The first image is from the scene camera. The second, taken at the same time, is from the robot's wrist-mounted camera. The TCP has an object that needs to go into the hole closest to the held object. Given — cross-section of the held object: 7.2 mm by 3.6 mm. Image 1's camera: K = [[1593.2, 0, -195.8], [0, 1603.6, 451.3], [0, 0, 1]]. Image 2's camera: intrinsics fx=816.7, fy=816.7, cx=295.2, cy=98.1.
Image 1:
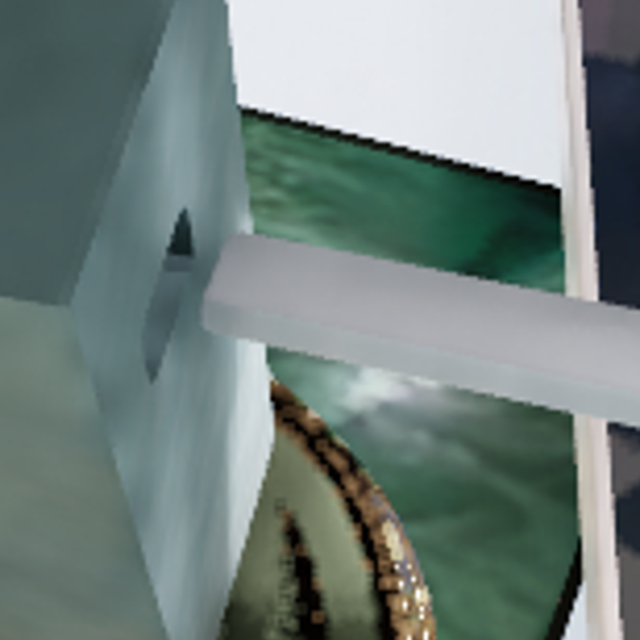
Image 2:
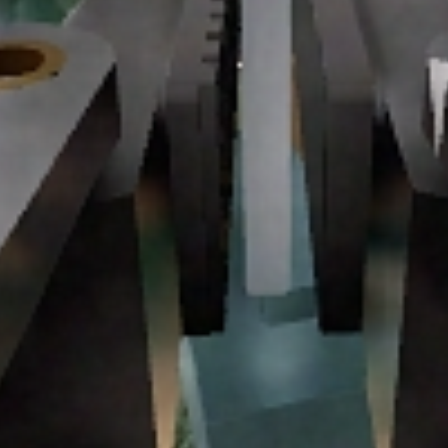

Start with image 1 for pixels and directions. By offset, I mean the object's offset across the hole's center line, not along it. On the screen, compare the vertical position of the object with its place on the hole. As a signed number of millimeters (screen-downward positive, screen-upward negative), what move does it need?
+1.6 mm
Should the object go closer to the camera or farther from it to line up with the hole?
Closer
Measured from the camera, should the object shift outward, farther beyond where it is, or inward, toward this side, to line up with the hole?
Inward
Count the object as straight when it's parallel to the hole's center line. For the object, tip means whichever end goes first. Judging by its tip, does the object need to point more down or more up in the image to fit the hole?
down
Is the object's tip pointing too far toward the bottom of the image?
No
